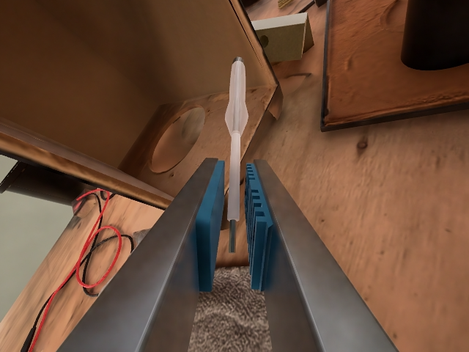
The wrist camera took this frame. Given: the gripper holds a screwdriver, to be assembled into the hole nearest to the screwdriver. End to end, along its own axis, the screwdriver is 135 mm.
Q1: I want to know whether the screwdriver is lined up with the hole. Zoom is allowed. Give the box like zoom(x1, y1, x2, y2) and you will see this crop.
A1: zoom(190, 0, 310, 120)
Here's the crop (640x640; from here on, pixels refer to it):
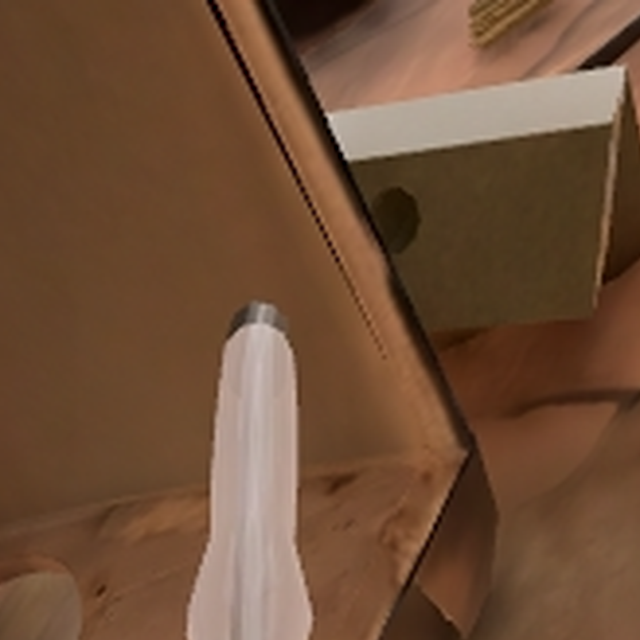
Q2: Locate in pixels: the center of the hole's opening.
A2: (392, 222)
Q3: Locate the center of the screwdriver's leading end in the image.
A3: (258, 333)
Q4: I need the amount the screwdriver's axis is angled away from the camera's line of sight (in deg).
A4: 25°
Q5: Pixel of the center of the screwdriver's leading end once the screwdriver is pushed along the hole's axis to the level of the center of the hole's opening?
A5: (382, 162)
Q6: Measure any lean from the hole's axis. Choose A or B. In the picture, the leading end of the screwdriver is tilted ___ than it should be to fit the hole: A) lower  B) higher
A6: B
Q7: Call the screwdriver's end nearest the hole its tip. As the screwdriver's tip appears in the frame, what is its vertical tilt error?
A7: Tip tilted up
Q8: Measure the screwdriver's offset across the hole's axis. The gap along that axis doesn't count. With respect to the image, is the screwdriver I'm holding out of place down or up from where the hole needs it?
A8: up
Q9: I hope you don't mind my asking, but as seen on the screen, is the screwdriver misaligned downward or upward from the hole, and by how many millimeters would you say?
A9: Upward, 9 mm
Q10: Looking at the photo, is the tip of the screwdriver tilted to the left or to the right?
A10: To the left.
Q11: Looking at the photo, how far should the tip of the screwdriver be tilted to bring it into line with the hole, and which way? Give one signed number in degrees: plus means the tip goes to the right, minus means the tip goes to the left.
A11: 15°
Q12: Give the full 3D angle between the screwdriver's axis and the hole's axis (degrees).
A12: 16°
